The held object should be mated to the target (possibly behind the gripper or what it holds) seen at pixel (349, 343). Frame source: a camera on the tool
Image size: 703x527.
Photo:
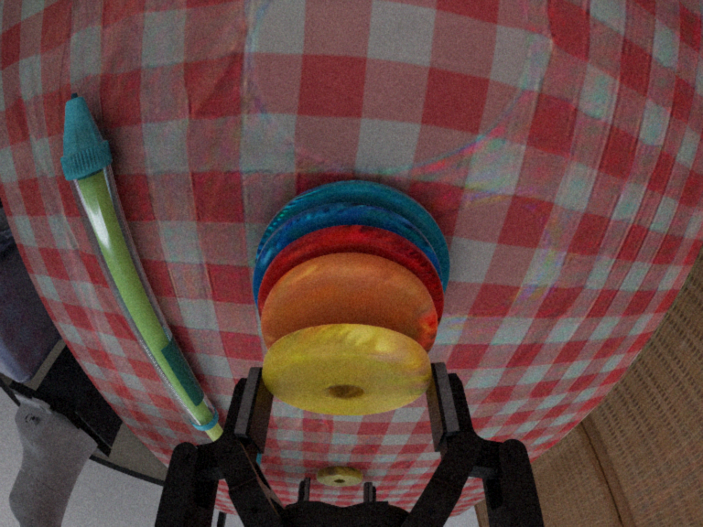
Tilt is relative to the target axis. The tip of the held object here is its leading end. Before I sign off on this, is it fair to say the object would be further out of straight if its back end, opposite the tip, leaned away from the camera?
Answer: Yes

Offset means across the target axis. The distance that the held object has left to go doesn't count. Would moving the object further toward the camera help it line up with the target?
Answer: Yes
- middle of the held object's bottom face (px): (347, 365)
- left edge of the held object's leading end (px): (269, 362)
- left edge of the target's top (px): (263, 342)
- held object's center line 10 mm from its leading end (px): (346, 384)
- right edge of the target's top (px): (434, 341)
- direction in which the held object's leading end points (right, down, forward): [0.00, -0.70, 0.71]
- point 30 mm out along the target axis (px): (349, 395)
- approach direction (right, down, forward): [-0.01, -0.55, 0.84]
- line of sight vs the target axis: 48 degrees
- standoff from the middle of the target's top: 8.8 mm
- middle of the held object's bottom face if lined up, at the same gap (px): (349, 357)
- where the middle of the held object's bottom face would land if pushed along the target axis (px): (346, 351)
